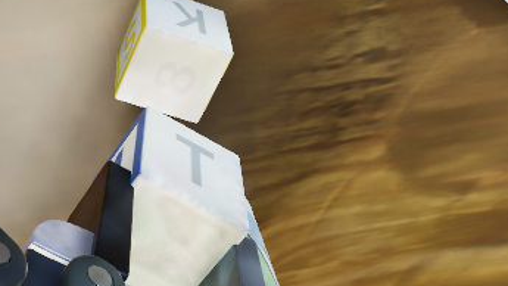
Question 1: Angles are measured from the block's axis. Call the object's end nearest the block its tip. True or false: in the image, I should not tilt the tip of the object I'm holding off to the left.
False

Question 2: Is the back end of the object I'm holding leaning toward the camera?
Yes.

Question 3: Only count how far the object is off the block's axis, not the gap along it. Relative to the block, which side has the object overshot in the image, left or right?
Left

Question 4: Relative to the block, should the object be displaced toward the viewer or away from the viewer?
Toward the viewer

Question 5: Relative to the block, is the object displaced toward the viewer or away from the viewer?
Away from the viewer

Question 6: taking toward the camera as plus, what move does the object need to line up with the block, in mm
+6.9 mm

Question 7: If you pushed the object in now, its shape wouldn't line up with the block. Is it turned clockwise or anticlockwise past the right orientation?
It's turned clockwise past it.
